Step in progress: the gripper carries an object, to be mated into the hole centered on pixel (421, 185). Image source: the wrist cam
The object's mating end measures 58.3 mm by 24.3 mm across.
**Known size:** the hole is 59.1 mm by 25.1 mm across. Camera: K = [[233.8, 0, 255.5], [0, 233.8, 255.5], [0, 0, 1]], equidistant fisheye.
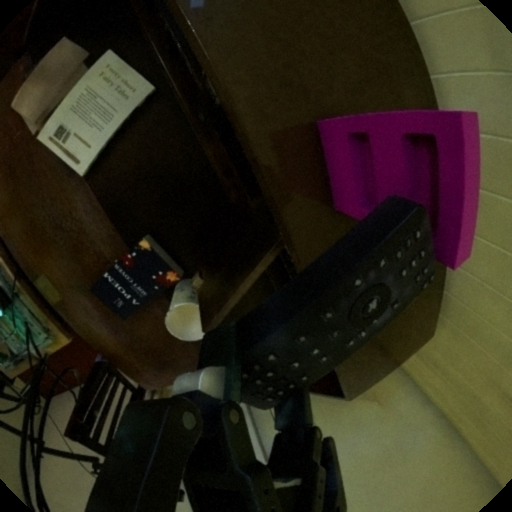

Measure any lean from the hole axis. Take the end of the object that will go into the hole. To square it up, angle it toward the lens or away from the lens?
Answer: Away from the lens

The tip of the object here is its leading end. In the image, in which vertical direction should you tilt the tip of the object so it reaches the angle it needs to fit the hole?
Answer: Down

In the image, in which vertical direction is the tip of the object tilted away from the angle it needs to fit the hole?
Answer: Up

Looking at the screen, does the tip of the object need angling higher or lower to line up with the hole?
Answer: Lower

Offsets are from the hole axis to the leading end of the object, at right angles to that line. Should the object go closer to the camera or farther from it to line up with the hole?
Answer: Closer

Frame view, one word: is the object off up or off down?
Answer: down

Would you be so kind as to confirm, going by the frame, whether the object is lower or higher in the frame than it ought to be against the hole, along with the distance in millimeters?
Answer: Lower, 24.4 mm
